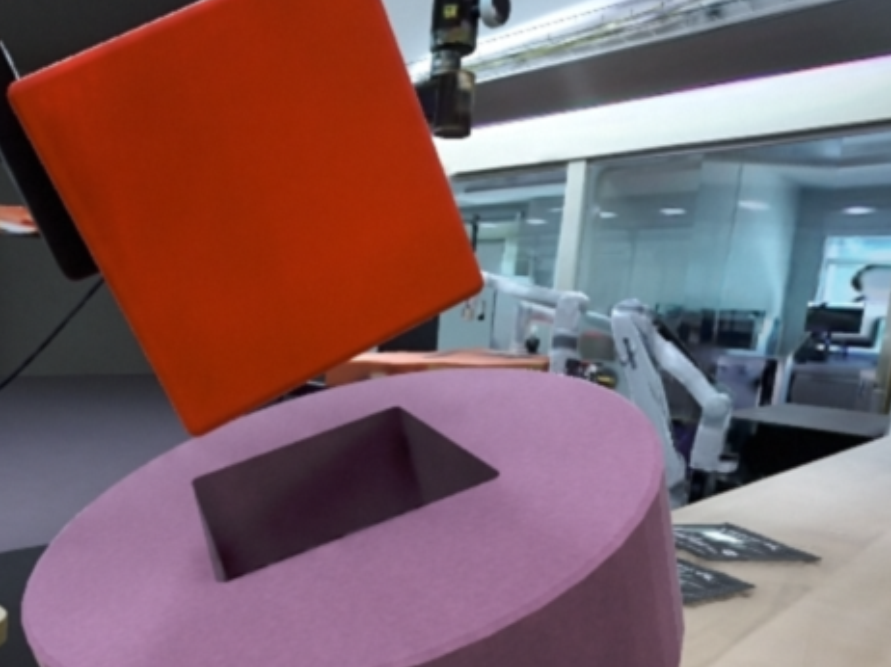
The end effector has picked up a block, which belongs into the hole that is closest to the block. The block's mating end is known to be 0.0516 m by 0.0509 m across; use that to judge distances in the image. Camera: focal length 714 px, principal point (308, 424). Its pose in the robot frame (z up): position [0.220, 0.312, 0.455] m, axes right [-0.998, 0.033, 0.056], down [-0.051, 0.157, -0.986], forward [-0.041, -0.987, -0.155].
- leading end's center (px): (307, 345)
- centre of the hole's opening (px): (324, 477)
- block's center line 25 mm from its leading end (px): (248, 216)
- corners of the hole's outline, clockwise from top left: (189, 479), (397, 405), (504, 475), (217, 585)
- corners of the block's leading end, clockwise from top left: (175, 384), (383, 279), (491, 290), (193, 443)
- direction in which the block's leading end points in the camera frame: [0.41, 0.86, 0.30]
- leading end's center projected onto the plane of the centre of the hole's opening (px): (347, 484)
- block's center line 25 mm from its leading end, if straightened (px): (268, 208)

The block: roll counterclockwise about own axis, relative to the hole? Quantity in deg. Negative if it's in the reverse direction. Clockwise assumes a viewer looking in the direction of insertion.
0

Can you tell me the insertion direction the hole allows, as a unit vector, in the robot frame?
[-0.33, -0.17, -0.93]

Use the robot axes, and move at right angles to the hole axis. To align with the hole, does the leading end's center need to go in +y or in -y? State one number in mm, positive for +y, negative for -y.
-6.3

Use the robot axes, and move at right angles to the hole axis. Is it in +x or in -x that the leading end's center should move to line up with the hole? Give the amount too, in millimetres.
4.2 mm +x

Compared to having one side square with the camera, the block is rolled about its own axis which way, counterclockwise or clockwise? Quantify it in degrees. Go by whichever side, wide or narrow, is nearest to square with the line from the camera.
9° counterclockwise

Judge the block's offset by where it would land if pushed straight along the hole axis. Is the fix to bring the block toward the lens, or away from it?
Away from the lens, 6.3 mm.

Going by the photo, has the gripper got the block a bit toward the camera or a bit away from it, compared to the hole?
A bit toward the camera, 6.3 mm.

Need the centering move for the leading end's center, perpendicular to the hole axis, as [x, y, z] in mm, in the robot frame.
[4.2, -6.3, -0.4]

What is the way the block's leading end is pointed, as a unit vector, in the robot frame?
[-0.47, -0.15, -0.87]

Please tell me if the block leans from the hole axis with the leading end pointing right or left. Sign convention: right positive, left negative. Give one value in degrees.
9
